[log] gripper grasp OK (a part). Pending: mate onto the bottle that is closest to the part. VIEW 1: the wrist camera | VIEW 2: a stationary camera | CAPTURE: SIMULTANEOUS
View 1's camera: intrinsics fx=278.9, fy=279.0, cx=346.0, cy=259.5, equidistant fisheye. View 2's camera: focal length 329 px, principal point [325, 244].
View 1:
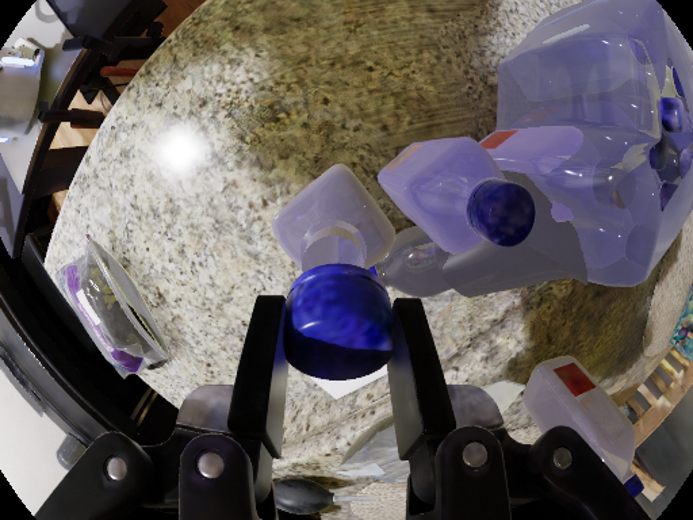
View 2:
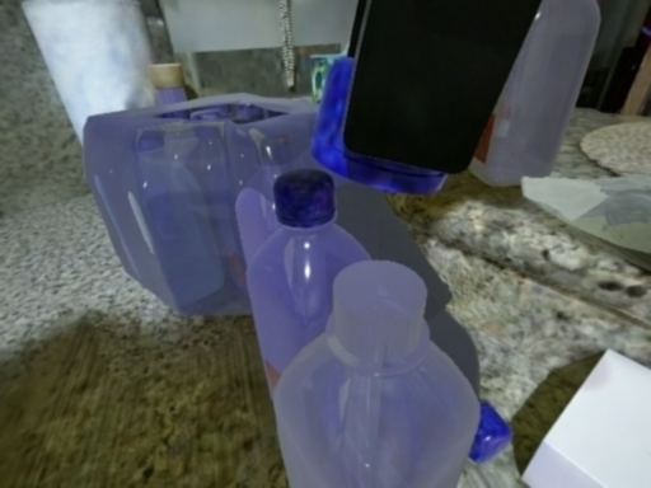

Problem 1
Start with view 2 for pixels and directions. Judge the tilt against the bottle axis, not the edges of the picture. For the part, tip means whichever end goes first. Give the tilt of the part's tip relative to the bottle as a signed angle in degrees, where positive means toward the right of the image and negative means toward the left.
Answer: -15°
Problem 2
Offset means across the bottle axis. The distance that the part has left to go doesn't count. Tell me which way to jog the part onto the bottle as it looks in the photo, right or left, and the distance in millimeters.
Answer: Right, 2 millimeters
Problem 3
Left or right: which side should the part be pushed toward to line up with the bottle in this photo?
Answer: right
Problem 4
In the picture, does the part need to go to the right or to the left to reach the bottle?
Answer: It needs to go to the right.
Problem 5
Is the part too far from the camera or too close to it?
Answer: Too far from the camera, by 1 mm.
